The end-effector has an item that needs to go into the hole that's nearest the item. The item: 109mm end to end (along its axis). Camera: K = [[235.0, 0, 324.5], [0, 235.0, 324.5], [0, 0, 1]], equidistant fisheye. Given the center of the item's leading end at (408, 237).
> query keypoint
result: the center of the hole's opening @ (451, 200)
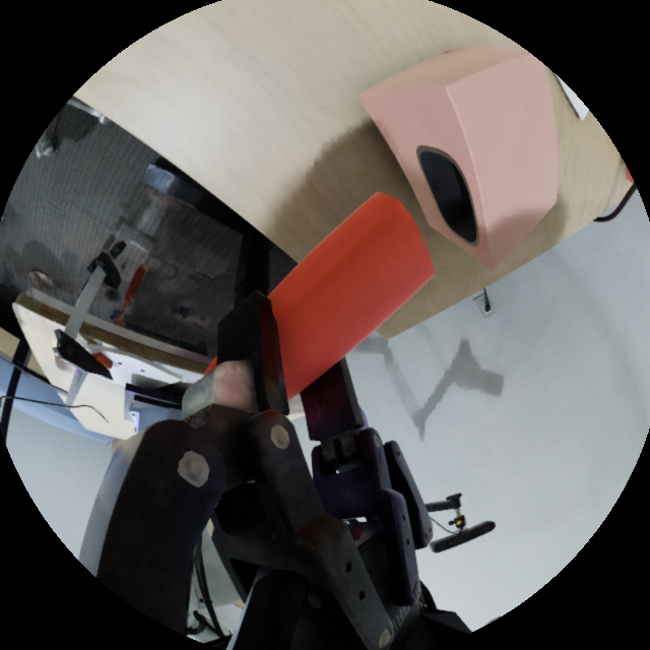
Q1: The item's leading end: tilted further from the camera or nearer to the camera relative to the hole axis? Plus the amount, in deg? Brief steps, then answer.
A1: If it were straight, the item would be seen about 76° from end-on
It's seen about 72° from end-on
Its back end leans 76 - 72 = 4° nearer to the camera, so its leading end points further from the camera
Answer: further, 4 degrees

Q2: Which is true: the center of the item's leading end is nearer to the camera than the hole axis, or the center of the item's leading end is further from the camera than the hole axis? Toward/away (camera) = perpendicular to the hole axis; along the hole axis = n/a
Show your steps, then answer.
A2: Leading end at (408, 237), hole at (451, 200)
Gap along the axis ≈ 24.6 mm
Pushed straight in, it lands at (453, 199)
Its miss has a component of 2.5 px nearer to the camera
Scale that way ≈ 1.14 px/mm
Offset = 2.5 / 1.14 = 2.2 mm
Answer: nearer

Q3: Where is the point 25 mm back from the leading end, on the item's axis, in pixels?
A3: (358, 283)

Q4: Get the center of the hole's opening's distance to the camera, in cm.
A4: 9.8 cm

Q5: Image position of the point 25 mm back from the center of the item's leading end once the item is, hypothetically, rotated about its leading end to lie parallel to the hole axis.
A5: (356, 282)
